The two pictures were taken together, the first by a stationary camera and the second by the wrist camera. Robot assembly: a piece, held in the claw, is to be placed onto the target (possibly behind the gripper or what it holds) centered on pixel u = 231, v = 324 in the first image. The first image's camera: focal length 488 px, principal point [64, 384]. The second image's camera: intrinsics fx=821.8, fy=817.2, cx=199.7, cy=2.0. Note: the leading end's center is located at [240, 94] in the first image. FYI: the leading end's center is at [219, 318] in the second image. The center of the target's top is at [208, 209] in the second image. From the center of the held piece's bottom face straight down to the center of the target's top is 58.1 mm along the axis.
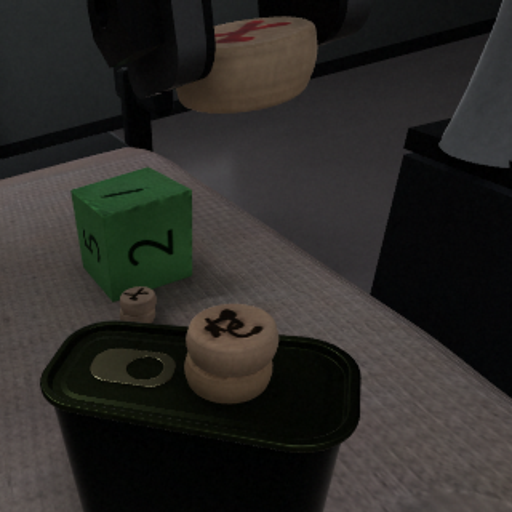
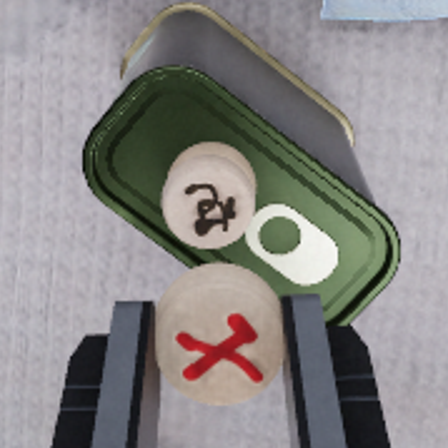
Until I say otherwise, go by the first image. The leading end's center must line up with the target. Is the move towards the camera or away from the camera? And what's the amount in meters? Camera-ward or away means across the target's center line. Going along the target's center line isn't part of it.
Away, 0.0068 m
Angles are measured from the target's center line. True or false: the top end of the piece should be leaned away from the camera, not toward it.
True
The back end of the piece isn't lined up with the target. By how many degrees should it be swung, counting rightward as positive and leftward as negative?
-2.0°
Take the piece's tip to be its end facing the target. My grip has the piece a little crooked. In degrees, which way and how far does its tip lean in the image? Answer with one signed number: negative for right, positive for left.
2.0°
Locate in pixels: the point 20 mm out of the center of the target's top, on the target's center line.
[234, 258]
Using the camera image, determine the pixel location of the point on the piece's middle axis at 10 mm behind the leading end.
[244, 32]
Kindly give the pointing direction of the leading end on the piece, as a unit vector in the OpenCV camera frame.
[0.17, 0.71, 0.68]
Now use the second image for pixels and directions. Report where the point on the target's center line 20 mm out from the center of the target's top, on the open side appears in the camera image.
[206, 247]
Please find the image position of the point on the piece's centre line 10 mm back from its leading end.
[219, 347]
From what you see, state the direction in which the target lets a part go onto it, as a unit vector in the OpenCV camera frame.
[0.03, -0.20, 0.98]
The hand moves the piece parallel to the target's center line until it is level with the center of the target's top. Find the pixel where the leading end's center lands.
[220, 188]
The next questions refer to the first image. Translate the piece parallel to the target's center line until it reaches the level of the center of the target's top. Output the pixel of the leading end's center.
[231, 338]
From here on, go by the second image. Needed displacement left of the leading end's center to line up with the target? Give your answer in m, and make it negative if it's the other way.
0.0032
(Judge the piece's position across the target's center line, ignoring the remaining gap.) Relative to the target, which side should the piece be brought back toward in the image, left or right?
Left
